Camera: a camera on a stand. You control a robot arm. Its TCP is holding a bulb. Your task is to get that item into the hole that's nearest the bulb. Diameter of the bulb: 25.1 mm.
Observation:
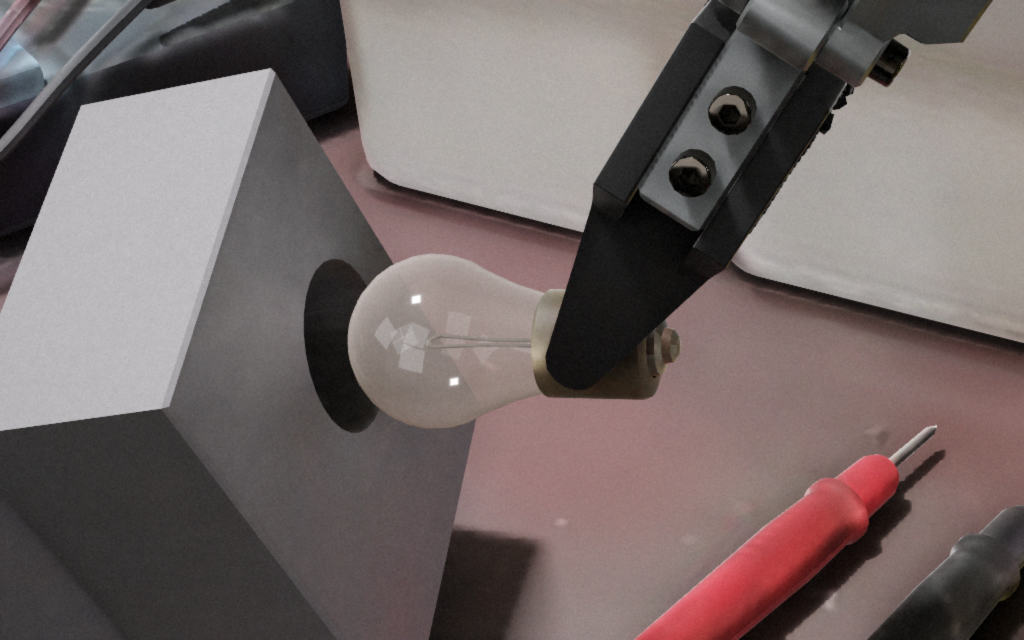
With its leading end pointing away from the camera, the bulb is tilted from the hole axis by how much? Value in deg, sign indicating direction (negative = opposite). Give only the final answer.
-4
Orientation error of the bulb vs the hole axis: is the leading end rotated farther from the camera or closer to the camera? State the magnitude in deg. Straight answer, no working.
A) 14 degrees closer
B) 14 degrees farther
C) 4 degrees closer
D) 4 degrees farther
C
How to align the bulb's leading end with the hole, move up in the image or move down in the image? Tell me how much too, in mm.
0.7 mm down
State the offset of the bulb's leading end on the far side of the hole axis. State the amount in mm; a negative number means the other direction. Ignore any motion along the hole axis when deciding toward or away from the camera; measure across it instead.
-3.5
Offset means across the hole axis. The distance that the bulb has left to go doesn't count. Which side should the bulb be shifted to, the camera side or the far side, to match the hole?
The far side, 3.5 mm.
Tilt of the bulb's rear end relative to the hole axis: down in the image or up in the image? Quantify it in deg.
9 degrees down
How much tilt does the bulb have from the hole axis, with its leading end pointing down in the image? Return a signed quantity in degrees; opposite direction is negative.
-9
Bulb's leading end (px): (353, 339)
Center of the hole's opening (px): (345, 345)
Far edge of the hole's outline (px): (383, 340)
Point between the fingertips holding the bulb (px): (573, 365)
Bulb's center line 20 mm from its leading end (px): (484, 342)
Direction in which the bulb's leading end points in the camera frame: [-0.95, -0.01, 0.31]
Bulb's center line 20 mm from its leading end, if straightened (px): (478, 321)
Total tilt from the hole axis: 10 degrees
